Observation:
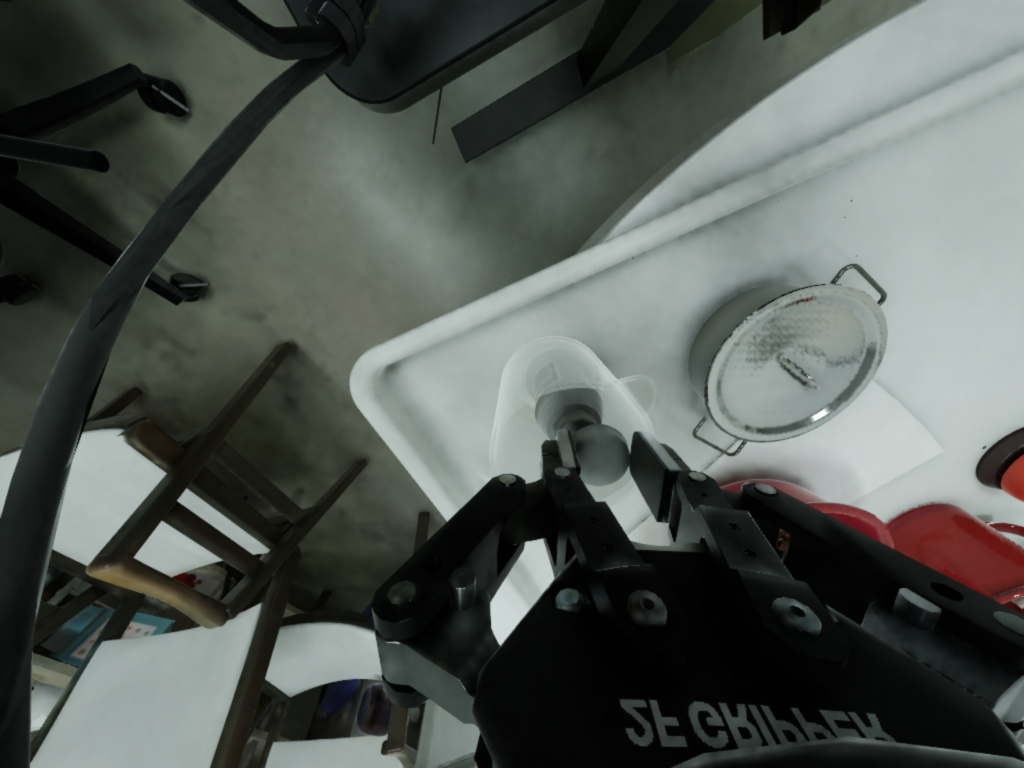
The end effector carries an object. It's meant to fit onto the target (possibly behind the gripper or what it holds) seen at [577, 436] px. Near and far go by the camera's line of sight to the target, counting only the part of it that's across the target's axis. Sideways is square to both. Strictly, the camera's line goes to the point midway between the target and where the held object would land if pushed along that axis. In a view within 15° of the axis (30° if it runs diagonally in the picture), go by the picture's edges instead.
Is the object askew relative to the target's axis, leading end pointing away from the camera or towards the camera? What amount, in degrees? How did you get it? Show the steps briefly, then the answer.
If it were straight, the object would be seen about 41° from end-on
It's seen about 30° from end-on
Its rear end leans 41 - 30 = 11° towards the camera, so its leading end points away from the camera
Final answer: Away, 11 degrees
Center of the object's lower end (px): [596, 452]
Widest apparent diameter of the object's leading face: 62 px
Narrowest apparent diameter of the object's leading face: 55 px
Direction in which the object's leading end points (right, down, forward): [0.04, -0.30, 0.95]
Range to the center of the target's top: 18.9 cm
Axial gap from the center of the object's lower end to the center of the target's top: 14.7 mm
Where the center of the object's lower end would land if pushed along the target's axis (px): [589, 434]
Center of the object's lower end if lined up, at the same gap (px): [583, 454]
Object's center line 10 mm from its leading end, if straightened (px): [602, 466]
